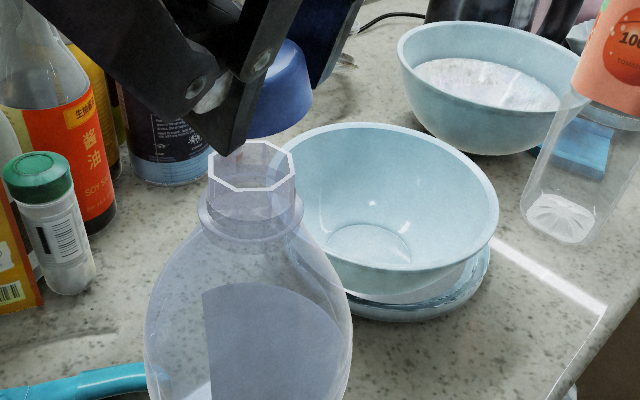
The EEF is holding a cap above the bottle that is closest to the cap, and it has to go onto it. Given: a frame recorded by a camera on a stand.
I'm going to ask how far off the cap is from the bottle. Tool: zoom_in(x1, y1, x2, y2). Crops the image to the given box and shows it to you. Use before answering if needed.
zoom_in(200, 50, 380, 230)
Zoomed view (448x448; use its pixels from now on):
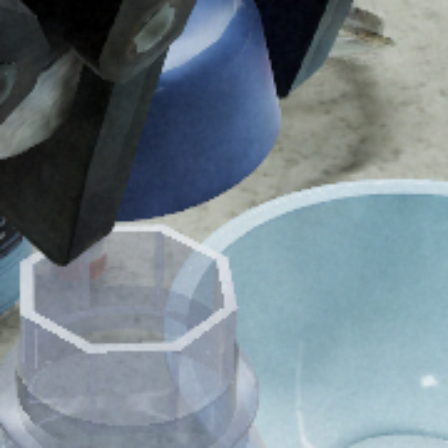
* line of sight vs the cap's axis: 57 degrees

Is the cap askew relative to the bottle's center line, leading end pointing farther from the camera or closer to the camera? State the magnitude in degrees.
farther, 4 degrees

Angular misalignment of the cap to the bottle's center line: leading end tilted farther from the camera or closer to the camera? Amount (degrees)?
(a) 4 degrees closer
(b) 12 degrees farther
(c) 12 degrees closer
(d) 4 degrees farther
d
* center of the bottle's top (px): (127, 284)
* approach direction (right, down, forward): [-0.08, 0.76, 0.64]
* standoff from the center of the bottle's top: 0.0135 m
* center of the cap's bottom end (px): (147, 138)
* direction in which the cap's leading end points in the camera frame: [0.13, 0.70, 0.70]

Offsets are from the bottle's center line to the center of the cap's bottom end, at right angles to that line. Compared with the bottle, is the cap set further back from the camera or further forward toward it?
Further back

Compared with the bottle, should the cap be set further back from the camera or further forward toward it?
Further forward
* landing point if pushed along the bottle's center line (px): (145, 233)
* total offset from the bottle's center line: 0.0110 m
